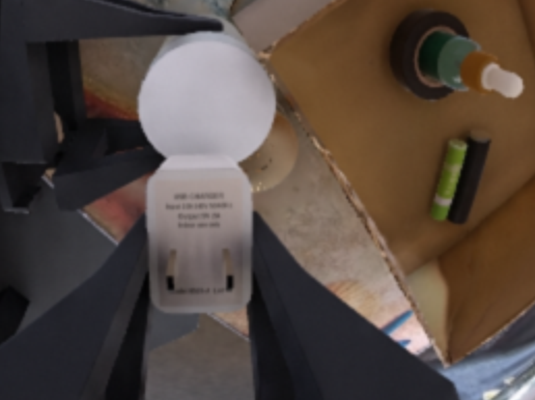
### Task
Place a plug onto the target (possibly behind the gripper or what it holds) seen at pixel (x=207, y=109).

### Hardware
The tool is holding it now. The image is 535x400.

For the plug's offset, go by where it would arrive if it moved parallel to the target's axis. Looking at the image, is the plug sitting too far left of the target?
Yes
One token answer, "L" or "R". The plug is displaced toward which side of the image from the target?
L
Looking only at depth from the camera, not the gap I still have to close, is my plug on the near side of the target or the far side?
It's on the far side.
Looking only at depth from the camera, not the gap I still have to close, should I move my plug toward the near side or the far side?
Toward the near side.
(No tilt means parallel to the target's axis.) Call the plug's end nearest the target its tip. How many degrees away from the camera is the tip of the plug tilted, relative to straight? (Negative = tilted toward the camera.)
22°
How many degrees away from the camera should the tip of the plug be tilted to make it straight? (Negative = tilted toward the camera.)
-22°
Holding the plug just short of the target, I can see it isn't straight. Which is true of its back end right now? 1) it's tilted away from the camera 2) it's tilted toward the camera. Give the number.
2
